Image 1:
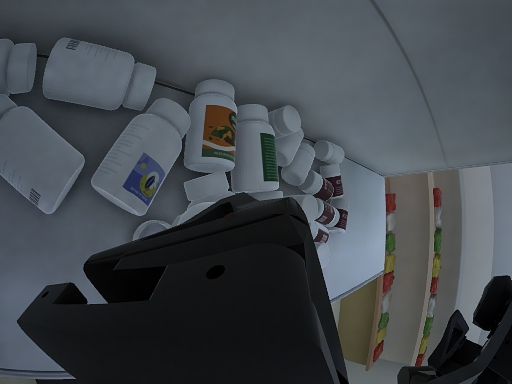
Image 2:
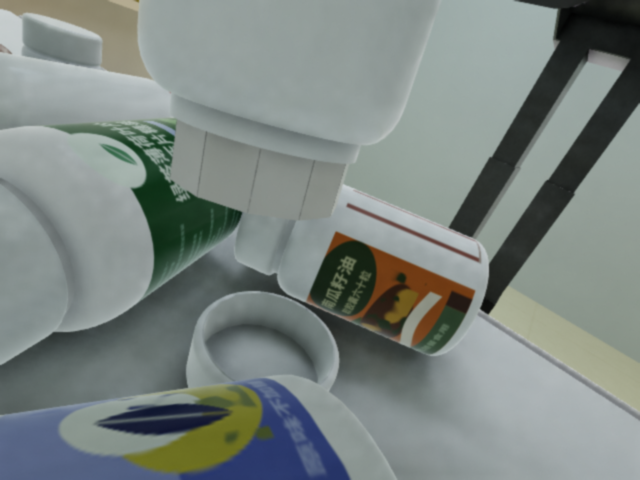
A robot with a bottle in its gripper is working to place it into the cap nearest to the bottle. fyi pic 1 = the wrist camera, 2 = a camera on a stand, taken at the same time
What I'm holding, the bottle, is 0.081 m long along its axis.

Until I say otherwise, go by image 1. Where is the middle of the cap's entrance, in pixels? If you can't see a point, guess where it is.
(158, 244)
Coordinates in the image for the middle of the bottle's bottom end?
(189, 235)
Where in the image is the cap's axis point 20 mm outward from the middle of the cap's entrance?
(166, 247)
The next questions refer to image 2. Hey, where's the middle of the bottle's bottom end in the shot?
(257, 187)
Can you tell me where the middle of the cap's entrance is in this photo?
(272, 336)
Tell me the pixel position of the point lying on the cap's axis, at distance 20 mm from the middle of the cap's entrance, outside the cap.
(295, 278)
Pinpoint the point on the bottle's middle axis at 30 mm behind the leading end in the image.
(291, 26)
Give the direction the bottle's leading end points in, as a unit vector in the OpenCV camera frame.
[-0.26, 0.90, 0.35]
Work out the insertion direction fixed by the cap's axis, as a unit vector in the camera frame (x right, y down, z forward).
[-0.34, 0.84, 0.43]
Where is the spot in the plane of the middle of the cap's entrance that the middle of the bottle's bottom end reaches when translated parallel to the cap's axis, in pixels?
(216, 327)
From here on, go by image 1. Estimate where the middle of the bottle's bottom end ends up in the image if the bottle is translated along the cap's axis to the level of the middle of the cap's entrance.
(169, 231)
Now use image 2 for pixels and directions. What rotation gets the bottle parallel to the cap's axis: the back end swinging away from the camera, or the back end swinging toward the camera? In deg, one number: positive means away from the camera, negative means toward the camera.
-5
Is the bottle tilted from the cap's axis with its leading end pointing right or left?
right
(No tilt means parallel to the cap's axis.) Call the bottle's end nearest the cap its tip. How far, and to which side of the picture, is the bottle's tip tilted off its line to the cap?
5° to the right
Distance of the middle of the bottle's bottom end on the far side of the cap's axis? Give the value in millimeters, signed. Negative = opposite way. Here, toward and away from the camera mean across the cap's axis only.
-2.8
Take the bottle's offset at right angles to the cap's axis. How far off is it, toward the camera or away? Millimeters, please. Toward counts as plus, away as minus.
+2.8 mm
